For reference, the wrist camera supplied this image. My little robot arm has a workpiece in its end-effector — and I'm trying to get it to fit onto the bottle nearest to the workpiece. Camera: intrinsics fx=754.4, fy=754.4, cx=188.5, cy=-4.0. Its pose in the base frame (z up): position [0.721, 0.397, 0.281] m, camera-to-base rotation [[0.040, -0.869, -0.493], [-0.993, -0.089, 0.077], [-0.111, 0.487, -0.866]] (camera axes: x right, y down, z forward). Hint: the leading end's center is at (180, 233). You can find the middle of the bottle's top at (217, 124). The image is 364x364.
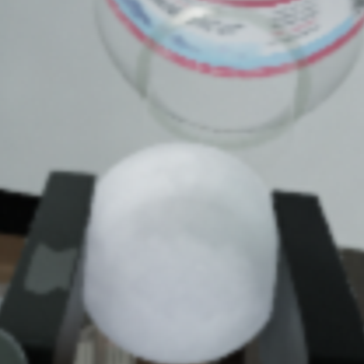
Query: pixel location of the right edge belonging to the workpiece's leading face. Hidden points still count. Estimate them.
(276, 244)
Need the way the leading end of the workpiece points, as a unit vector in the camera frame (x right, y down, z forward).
[-0.01, -0.19, 0.98]
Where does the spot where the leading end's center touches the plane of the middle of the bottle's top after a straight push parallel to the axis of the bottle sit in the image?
(187, 191)
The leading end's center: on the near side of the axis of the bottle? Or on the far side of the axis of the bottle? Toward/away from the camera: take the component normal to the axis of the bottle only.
far side
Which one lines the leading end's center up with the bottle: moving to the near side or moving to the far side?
near side
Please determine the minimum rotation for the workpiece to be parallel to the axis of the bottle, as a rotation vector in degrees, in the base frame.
[-6, -19, 0]
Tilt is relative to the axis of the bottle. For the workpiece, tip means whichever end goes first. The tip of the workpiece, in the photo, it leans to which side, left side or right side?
left
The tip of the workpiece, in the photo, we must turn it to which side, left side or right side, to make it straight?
right
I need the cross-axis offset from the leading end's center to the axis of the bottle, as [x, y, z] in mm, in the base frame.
[13.8, -3.8, 0.0]
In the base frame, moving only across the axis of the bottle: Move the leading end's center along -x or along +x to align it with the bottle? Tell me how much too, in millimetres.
13.8 mm +x
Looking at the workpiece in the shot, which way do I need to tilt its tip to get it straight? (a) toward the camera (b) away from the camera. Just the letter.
a
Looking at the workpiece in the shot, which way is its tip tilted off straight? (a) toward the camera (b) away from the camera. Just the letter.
b
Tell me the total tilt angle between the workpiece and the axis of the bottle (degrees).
19.6
